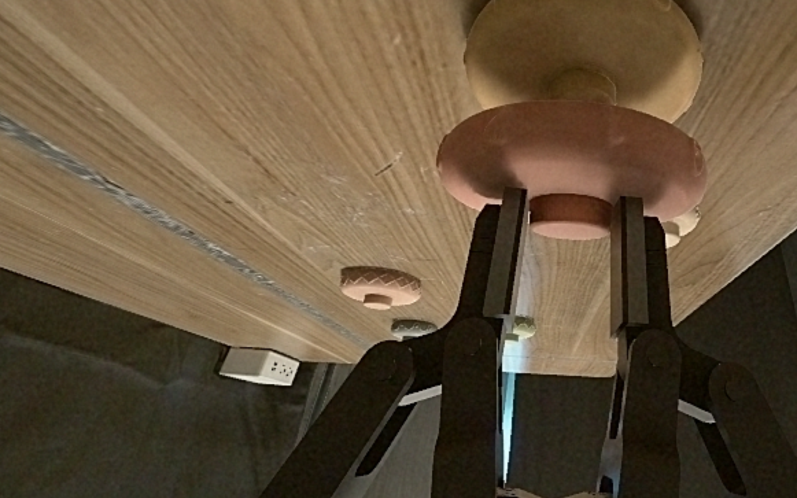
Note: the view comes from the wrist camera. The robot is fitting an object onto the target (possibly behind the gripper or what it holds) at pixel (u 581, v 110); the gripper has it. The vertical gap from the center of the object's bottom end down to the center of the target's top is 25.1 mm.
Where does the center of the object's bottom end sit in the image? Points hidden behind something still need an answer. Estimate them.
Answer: (574, 154)
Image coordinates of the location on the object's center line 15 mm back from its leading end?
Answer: (571, 197)
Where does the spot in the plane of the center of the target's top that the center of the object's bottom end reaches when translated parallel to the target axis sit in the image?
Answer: (577, 97)
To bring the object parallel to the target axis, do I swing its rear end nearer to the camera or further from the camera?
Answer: Nearer
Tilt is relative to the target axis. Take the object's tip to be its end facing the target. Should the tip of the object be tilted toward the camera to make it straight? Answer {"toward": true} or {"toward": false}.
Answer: {"toward": false}
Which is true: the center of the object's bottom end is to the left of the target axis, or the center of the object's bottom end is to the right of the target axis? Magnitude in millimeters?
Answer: Left, 1.7 mm
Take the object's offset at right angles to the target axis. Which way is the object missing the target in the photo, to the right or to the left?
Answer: It's missing it to the left.
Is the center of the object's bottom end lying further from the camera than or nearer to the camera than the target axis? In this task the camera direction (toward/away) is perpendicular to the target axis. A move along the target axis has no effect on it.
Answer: Nearer
